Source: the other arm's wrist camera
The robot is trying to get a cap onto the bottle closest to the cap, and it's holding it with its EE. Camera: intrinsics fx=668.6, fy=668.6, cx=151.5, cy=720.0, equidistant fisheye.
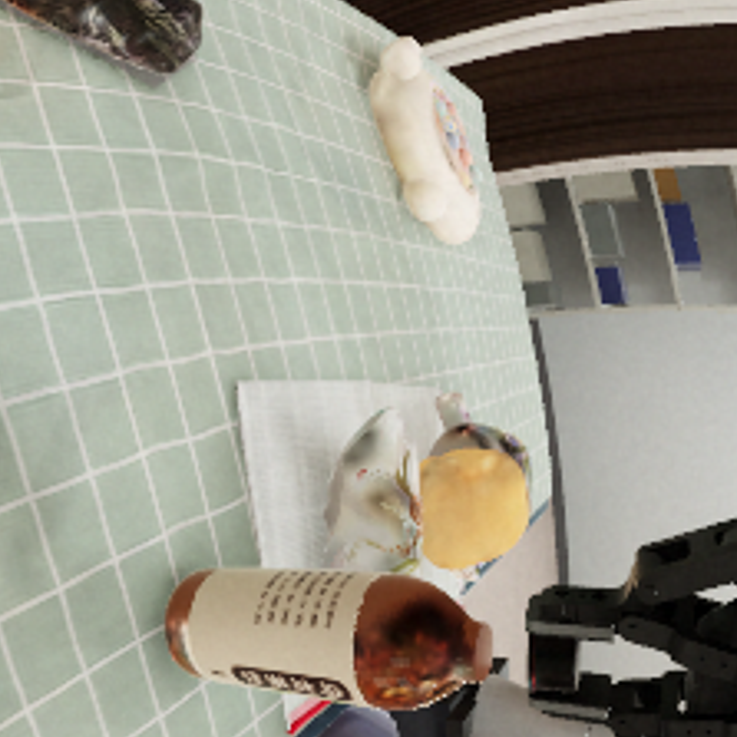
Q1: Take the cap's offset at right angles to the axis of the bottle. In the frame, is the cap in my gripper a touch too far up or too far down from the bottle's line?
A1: up

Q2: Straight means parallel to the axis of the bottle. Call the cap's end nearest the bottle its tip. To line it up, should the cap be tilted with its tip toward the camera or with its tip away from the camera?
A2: Tilt it 7° with its tip away from the camera.
